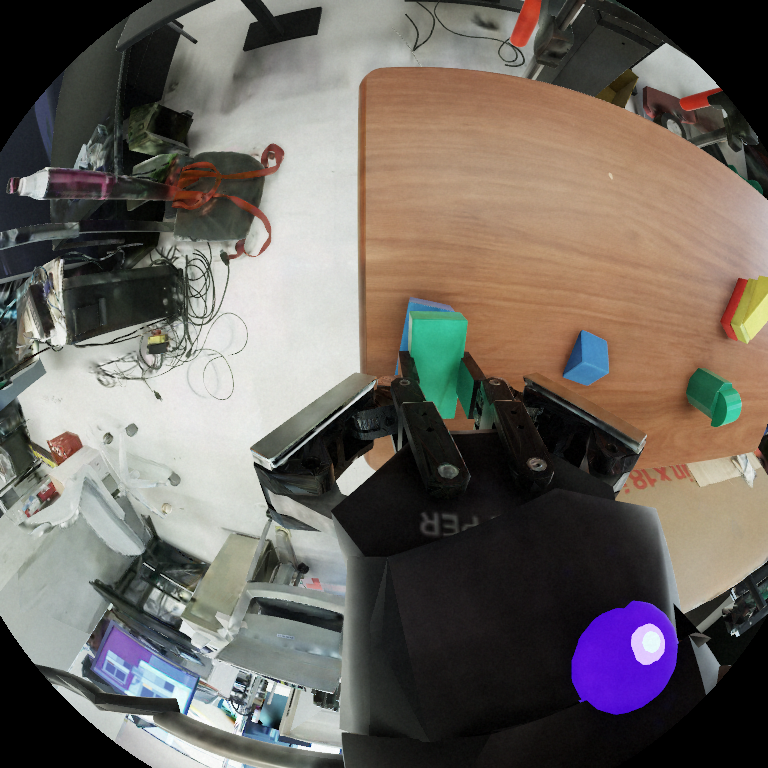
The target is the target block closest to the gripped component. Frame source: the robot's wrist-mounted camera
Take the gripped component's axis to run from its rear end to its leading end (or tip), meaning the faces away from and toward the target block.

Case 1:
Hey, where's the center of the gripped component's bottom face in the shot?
[431, 361]
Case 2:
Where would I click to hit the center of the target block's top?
[422, 352]
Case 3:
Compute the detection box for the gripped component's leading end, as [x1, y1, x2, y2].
[404, 310, 460, 405]
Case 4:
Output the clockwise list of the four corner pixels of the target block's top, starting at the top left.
[408, 301], [456, 311], [434, 399], [390, 390]
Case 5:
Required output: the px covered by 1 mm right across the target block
1.6
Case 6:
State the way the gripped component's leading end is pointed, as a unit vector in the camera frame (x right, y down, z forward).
[-0.03, -0.51, 0.86]
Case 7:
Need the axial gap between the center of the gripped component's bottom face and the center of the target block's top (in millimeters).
18.9
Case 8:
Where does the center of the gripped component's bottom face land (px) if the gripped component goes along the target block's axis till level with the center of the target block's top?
[430, 352]
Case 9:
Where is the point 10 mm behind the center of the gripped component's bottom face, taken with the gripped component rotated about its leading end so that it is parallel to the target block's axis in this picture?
[432, 367]
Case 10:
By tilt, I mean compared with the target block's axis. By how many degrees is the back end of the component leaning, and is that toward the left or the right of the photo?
6°, toward the right.
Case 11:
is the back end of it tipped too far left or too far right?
right
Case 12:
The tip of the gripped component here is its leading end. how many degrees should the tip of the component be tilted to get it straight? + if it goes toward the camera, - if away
-9°
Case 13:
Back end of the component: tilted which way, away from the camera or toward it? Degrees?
Away from the camera, 9°
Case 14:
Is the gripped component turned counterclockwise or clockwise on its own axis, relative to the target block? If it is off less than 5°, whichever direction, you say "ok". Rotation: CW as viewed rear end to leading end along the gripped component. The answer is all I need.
counterclockwise
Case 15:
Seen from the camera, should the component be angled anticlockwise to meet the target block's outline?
No
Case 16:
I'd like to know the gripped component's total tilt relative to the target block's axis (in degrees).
11
